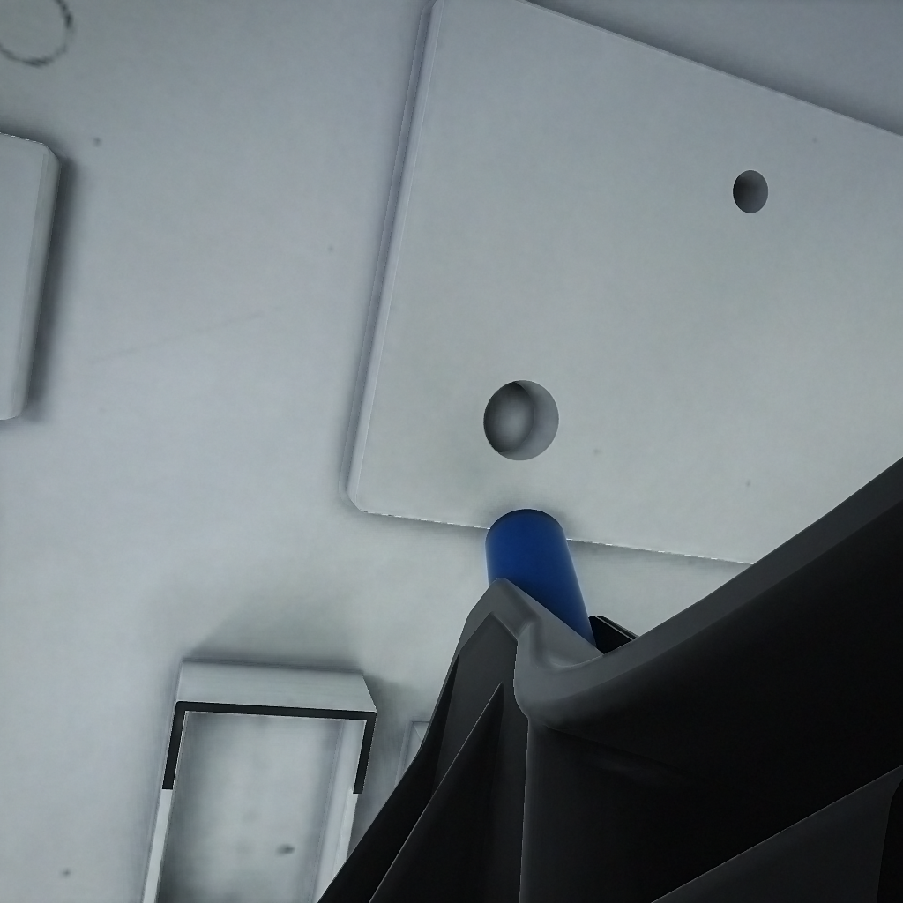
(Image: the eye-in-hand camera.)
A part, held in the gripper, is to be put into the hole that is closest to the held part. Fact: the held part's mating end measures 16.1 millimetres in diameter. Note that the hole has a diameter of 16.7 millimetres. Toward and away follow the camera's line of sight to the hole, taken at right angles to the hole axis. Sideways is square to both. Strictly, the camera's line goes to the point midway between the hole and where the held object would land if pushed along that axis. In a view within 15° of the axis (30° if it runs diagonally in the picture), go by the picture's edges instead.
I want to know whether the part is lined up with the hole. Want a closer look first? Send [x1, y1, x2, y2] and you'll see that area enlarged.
[270, 250, 730, 710]
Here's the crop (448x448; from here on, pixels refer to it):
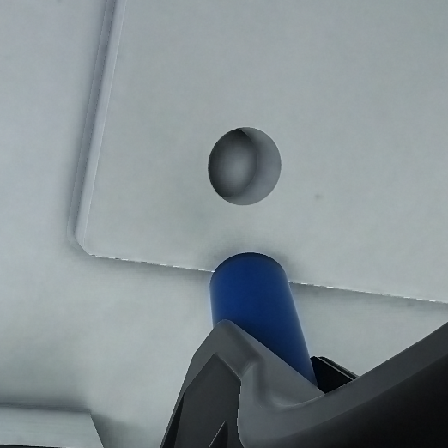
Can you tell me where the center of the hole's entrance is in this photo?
(245, 166)
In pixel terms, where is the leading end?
(248, 286)
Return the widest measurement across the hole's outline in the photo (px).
78
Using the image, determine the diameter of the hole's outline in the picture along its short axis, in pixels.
72
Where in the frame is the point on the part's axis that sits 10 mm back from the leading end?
(253, 312)
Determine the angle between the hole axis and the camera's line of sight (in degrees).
22
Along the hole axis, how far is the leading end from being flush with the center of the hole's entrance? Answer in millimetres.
12 mm
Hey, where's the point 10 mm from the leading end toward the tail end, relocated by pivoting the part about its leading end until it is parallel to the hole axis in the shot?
(268, 298)
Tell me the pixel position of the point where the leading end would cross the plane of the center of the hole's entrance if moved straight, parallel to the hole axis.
(227, 273)
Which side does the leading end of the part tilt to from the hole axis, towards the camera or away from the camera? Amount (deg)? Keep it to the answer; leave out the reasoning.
8° away
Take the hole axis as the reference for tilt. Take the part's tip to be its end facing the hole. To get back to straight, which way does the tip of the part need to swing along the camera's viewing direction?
Toward the camera
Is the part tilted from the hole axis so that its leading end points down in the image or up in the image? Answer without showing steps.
up
